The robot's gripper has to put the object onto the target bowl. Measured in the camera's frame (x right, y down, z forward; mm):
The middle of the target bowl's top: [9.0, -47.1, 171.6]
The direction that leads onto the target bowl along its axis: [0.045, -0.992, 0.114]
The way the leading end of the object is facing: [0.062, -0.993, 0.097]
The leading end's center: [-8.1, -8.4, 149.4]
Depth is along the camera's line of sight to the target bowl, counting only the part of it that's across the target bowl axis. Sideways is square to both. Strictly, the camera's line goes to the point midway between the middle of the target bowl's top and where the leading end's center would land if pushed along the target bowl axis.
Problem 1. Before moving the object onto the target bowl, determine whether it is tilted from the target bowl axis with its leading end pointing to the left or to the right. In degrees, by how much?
Right, 1°

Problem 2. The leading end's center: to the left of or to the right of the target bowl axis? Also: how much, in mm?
Left, 15.4 mm

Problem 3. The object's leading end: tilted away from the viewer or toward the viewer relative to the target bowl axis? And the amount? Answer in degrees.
Toward, 1°

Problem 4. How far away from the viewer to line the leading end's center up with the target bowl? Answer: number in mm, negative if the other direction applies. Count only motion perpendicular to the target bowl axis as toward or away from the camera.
17.5
